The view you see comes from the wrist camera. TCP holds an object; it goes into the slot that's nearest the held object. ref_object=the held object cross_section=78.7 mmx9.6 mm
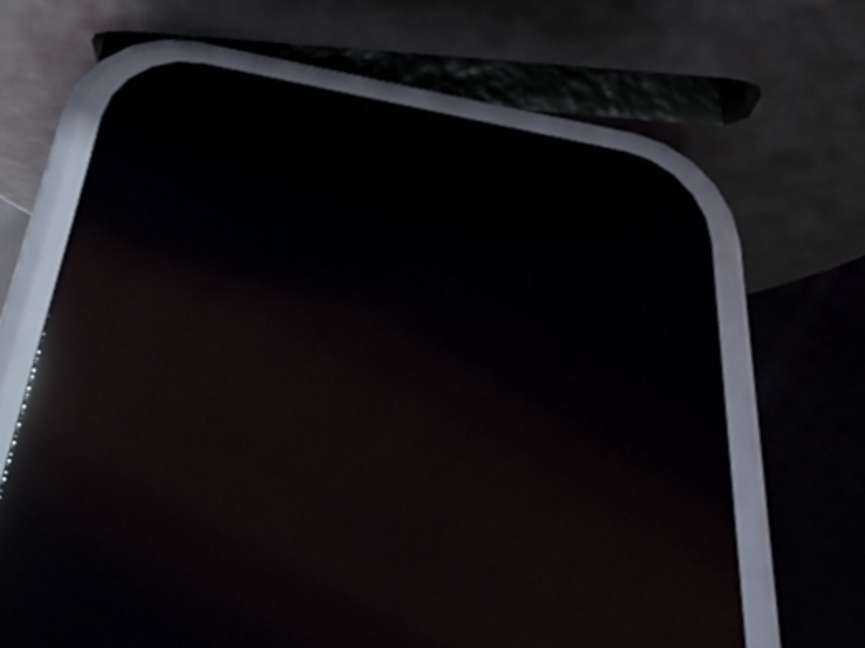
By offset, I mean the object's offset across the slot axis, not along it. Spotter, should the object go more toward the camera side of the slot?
Yes
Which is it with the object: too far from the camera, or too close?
Too far from the camera, 2.0 mm.
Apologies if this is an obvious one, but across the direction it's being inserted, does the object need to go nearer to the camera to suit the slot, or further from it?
nearer
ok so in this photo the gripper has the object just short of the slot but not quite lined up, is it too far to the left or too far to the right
too far to the left
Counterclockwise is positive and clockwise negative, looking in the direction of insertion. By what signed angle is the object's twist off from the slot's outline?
-11°
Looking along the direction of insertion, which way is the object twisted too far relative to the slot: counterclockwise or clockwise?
clockwise
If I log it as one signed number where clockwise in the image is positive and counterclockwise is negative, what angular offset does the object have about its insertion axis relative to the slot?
11°
